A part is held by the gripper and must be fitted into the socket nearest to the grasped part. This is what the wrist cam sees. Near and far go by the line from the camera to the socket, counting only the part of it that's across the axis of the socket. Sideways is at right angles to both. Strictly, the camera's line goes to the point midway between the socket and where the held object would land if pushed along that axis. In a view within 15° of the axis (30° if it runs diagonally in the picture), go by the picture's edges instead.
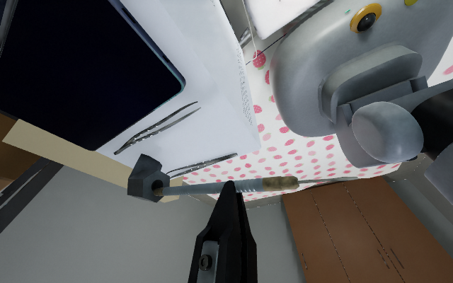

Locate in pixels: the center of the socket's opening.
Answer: [157, 185]
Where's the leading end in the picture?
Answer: [156, 192]
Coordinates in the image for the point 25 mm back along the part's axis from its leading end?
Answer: [170, 191]
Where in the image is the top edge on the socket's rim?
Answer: [159, 179]
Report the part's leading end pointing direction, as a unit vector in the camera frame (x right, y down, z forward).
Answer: [-0.82, 0.23, 0.53]
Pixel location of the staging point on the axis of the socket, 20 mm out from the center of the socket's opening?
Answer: [168, 186]
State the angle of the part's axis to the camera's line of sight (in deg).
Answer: 29°
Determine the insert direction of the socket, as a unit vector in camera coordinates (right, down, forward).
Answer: [-0.82, 0.14, 0.55]
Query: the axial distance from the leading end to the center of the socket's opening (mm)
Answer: 1.4 mm
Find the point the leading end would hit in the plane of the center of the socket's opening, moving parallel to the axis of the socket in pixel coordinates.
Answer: [155, 192]
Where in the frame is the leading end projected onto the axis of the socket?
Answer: [158, 185]
